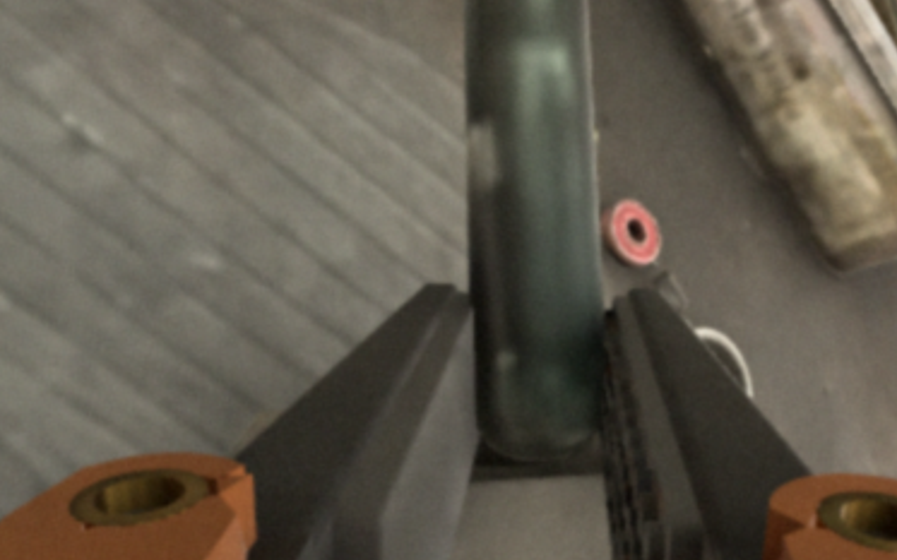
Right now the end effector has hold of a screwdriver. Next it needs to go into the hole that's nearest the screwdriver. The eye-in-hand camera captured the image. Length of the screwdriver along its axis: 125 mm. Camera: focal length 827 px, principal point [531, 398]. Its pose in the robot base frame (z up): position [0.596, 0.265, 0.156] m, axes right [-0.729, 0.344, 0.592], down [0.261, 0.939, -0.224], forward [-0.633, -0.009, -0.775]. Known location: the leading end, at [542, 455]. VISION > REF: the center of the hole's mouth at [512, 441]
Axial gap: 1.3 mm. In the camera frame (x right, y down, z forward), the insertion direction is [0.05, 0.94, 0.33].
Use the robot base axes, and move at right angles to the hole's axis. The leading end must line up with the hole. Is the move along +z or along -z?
-z

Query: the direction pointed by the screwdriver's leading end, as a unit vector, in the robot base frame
[-0.05, 0.88, -0.47]

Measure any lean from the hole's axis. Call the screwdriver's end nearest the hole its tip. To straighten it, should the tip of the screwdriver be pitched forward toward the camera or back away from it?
The tip should be pitched forward toward the camera.

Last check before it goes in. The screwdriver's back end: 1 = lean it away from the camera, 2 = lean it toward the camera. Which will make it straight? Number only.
1

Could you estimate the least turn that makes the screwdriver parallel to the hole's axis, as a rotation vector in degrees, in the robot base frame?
[2, -1, -2]

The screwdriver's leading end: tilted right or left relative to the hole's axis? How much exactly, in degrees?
0.7° right

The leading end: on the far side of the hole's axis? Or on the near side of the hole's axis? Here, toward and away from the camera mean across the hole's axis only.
Near side

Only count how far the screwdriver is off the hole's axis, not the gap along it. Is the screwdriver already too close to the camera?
Yes

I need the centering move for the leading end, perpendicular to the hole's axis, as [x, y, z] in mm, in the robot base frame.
[-2.7, -3.9, -8.1]

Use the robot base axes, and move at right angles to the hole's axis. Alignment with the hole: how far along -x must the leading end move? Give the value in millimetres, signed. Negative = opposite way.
3
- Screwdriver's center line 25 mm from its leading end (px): [531, 272]
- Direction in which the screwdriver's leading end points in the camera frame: [0.06, 0.92, 0.38]
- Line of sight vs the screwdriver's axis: 63.4°
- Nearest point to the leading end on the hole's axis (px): [512, 433]
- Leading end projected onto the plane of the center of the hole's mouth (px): [542, 464]
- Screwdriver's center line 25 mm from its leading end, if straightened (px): [533, 269]
